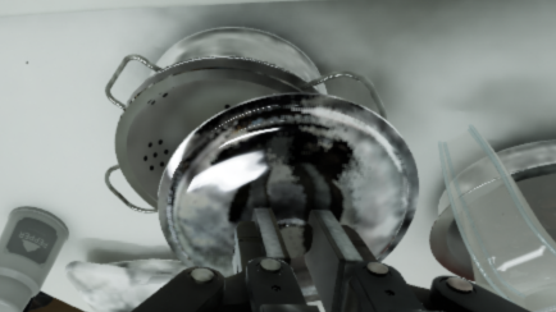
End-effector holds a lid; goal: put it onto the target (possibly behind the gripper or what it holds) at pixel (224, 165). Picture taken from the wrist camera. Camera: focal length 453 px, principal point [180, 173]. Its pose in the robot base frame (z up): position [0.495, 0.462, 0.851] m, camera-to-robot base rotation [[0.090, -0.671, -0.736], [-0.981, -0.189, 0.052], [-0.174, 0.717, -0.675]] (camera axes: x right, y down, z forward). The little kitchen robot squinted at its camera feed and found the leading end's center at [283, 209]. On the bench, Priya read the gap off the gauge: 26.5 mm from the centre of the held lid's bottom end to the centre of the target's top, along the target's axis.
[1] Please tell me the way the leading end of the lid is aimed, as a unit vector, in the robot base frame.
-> [-0.24, 0.10, -0.97]
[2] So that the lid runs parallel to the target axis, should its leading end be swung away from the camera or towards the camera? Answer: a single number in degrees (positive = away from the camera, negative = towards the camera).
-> -13
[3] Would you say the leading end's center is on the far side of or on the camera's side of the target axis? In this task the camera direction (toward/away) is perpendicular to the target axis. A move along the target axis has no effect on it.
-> Camera's side
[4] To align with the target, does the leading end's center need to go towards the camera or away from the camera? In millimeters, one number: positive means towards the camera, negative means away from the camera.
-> -6
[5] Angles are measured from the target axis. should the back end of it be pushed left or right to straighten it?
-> left
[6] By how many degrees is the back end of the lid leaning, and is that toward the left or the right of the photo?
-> 8°, toward the right.
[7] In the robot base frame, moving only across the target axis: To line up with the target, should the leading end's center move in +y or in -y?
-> +y
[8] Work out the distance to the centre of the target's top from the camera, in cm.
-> 20.1 cm
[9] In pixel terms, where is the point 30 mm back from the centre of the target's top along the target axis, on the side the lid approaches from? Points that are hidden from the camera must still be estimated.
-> [216, 219]
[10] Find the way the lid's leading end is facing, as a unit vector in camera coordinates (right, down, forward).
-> [0.05, -0.55, 0.83]
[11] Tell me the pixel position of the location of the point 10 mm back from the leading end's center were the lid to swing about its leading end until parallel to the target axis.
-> [283, 230]
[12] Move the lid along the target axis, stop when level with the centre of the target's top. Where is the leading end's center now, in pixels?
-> [285, 161]
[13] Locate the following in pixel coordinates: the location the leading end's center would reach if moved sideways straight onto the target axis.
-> [217, 212]
